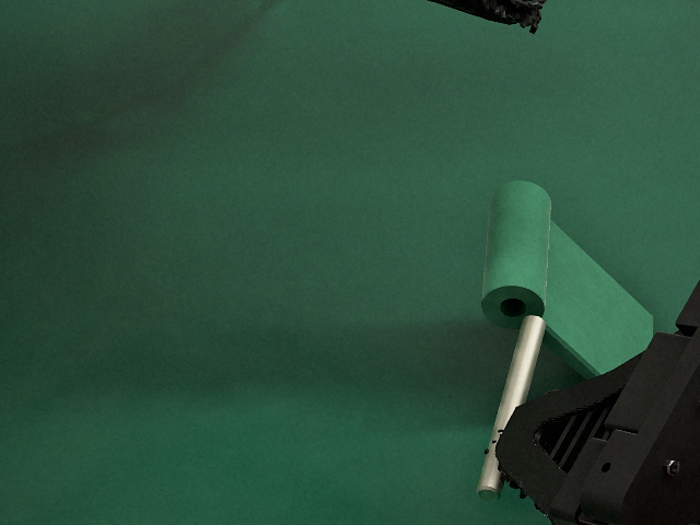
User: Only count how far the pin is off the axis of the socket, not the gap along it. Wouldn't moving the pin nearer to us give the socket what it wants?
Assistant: No
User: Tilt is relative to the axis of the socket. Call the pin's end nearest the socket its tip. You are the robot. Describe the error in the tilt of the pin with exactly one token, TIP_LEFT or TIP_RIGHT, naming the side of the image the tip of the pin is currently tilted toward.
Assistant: TIP_RIGHT
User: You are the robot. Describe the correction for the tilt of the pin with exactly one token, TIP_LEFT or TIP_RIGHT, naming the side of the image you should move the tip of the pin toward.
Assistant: TIP_LEFT
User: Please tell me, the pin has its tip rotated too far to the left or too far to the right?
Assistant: Too far to the right.
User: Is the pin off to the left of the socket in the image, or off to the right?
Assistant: It's off to the right.
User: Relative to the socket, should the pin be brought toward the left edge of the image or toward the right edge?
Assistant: It should be brought toward the left edge.
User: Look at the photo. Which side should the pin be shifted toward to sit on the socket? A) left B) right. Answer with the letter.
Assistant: A
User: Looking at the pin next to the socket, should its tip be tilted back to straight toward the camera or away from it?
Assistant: Its tip should be tilted back away from the camera.
